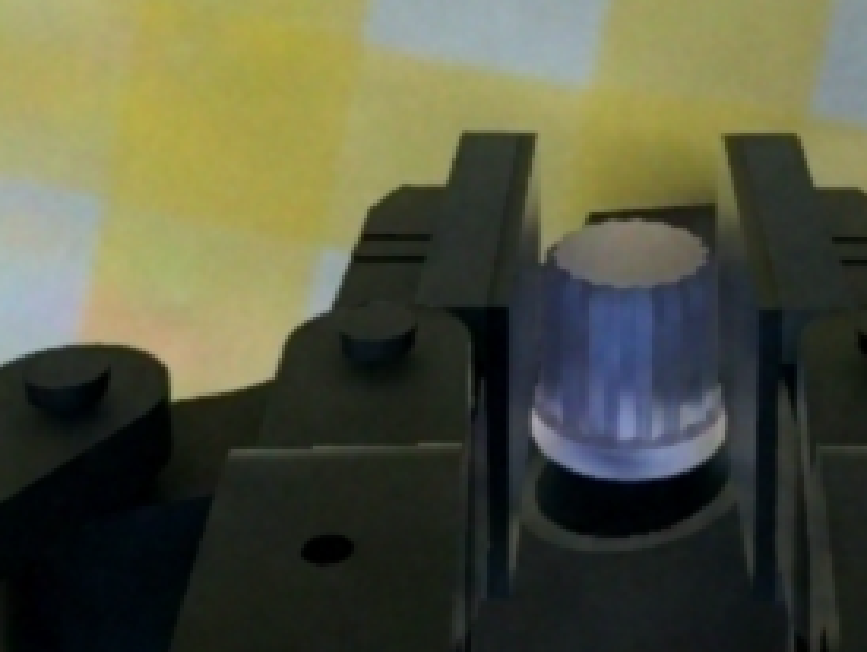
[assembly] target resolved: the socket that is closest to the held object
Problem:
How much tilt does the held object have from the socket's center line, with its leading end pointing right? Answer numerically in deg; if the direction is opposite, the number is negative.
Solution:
-8.9
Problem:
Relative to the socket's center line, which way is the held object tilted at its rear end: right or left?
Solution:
Right
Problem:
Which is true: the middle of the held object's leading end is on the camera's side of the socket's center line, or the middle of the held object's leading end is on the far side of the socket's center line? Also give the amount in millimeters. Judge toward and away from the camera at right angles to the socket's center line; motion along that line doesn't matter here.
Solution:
Camera's side, 2.9 mm
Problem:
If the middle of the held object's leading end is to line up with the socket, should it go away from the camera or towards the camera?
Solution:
Away
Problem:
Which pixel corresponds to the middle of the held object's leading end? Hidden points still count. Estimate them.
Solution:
(628, 425)
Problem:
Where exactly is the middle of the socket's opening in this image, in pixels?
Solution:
(632, 476)
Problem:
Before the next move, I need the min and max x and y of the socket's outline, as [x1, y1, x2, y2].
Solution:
[534, 422, 730, 537]
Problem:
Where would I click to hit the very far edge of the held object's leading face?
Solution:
(620, 376)
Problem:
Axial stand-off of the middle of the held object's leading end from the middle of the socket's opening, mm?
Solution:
6.7 mm
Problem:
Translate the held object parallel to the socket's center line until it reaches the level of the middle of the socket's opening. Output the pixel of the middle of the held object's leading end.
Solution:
(639, 494)
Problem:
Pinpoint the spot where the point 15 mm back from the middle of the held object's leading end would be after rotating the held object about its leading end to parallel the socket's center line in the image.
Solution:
(602, 268)
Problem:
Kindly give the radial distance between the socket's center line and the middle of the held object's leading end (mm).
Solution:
3.0 mm
